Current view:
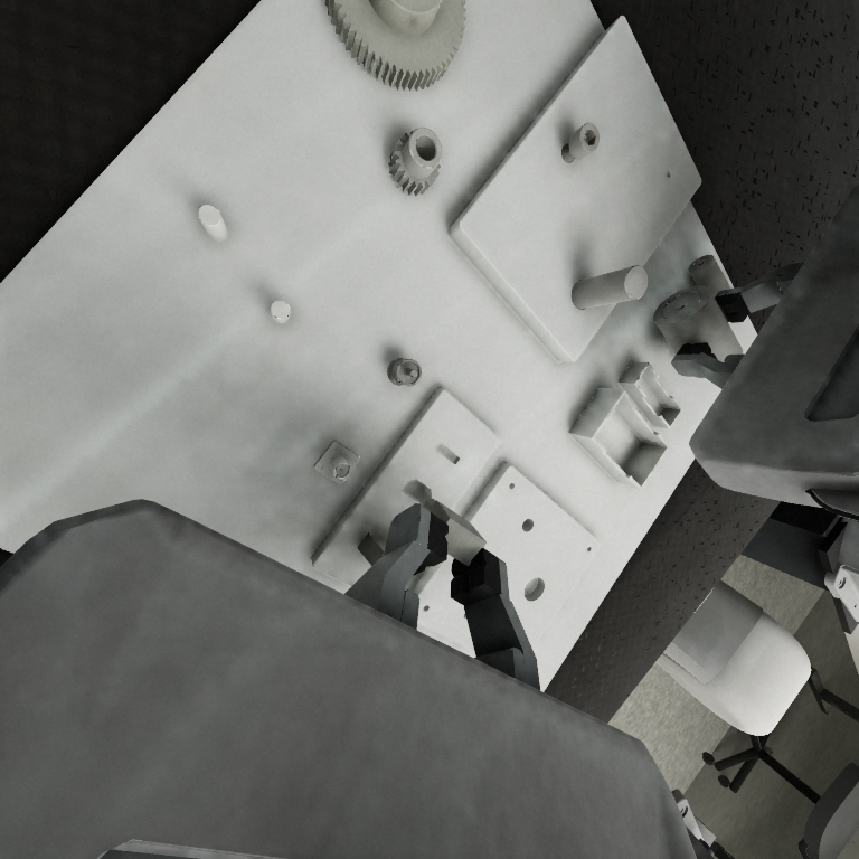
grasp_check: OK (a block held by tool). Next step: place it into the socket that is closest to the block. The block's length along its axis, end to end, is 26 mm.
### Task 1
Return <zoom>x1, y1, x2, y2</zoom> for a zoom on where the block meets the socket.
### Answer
<zoom>350, 440, 470, 560</zoom>
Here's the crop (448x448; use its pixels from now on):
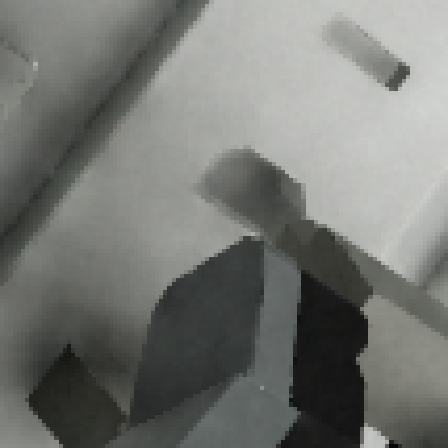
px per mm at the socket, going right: 6.4
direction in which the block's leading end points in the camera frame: [-0.31, -0.25, 0.92]
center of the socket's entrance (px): (256, 193)
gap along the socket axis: 36.8 mm
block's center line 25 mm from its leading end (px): (405, 377)
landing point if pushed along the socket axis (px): (228, 172)

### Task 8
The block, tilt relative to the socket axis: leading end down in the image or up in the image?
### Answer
up
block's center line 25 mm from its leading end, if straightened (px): (421, 358)
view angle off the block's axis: 34 deg

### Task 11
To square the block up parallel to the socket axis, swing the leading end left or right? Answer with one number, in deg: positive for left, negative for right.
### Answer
4
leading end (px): (327, 268)

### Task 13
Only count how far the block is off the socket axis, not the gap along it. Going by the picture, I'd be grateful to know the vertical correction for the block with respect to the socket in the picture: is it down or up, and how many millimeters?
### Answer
Down, 3.8 mm

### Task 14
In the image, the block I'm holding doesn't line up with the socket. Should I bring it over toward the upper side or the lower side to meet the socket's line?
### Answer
lower

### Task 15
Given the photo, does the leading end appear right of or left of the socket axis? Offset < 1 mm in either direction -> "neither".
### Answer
left
